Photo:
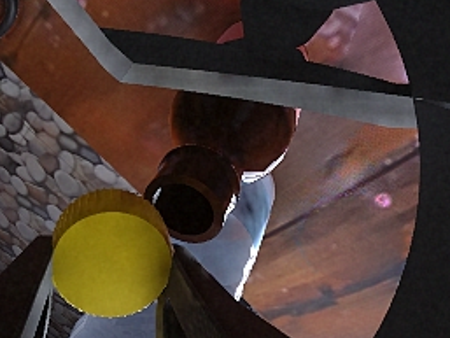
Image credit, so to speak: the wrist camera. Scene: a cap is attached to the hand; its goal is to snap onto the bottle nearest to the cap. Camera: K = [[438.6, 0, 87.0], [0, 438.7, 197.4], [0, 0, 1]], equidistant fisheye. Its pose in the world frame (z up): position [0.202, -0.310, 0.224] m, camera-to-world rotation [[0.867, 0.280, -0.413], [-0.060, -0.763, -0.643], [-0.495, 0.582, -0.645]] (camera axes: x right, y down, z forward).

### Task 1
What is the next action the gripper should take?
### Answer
Swing the cap's back end 17.9° left and 31.4° away from the camera, pivoting on its leading end. Move the cap 12.1 mm right and 4.6 mm towards the camera. Then slide it straight on.
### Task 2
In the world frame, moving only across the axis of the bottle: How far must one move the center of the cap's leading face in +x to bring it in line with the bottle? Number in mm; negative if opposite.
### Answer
13.0
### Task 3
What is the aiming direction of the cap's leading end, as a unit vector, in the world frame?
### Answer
[-0.47, -0.35, -0.81]
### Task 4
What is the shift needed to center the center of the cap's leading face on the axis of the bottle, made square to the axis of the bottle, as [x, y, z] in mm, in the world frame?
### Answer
[13.0, -0.1, 0.0]
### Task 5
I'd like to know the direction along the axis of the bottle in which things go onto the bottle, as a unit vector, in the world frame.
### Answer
[0.00, 0.00, -1.00]
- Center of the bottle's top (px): [182, 210]
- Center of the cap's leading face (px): [110, 243]
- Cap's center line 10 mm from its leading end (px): [111, 260]
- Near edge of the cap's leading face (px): [130, 190]
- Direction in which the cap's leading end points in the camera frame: [0.02, -0.34, 0.94]
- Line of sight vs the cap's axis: 25.6°
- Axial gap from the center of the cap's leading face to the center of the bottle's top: 21.0 mm
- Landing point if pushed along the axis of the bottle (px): [142, 197]
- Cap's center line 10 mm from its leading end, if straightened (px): [92, 268]
